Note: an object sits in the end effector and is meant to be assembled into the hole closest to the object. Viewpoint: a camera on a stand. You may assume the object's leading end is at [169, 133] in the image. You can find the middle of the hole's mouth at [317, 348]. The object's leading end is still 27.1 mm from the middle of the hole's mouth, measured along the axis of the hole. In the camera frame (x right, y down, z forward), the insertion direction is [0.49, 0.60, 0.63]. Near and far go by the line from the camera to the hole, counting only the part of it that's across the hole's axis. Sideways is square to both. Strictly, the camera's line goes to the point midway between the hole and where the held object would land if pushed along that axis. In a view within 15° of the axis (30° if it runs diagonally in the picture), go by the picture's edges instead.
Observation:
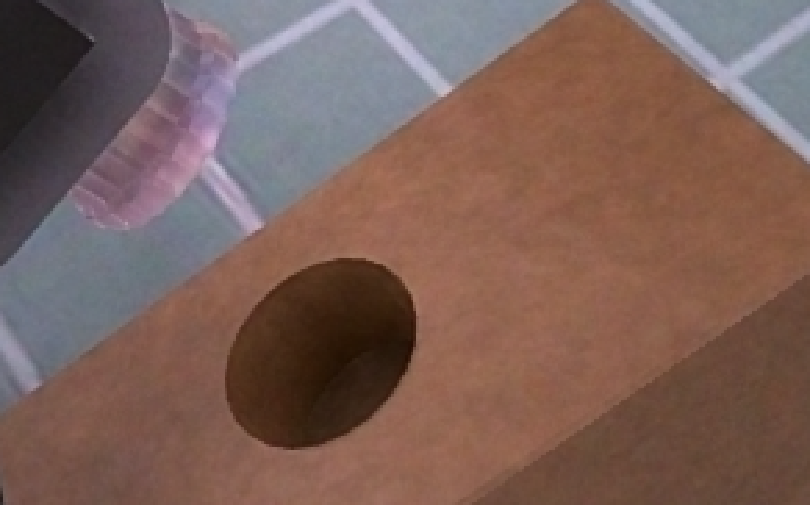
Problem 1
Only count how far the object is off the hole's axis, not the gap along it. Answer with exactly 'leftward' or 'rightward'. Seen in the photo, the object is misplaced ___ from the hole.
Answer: rightward
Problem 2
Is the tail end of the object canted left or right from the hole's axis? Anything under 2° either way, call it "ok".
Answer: Left
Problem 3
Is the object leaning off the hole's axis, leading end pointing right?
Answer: Yes
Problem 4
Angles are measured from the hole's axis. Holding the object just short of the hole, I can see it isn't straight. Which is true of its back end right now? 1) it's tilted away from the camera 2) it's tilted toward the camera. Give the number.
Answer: 1
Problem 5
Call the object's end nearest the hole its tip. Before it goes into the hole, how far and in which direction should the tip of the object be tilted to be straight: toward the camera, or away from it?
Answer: 10.5° away from the camera
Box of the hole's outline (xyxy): [224, 258, 417, 449]
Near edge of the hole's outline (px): [375, 413]
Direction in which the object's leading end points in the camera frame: [0.74, 0.47, 0.48]
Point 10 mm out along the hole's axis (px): [259, 286]
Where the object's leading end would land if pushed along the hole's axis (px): [341, 326]
